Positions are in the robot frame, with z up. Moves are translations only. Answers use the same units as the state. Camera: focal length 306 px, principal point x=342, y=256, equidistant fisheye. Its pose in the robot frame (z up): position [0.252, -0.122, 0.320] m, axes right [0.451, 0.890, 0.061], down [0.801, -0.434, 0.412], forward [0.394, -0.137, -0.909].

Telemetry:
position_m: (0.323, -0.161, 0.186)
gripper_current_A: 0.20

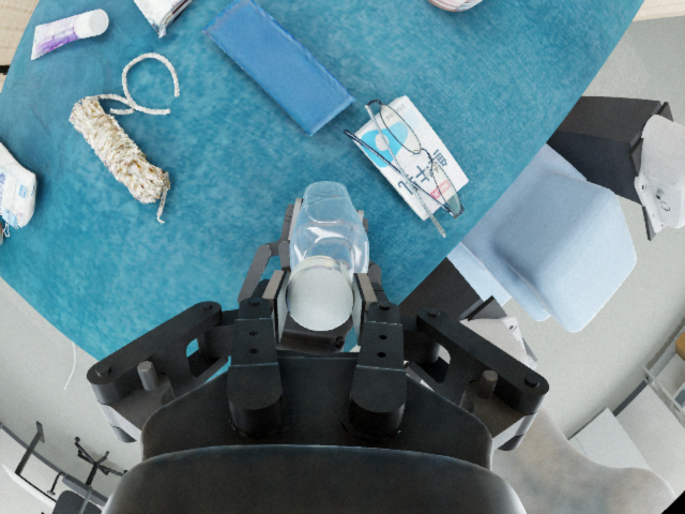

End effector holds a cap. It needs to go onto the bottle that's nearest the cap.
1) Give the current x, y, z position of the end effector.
(0.323, -0.161, 0.186)

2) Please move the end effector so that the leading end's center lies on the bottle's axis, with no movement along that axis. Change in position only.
(0.001, 0.006, 0.000)

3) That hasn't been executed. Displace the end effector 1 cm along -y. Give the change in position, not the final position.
(0.000, -0.010, 0.000)
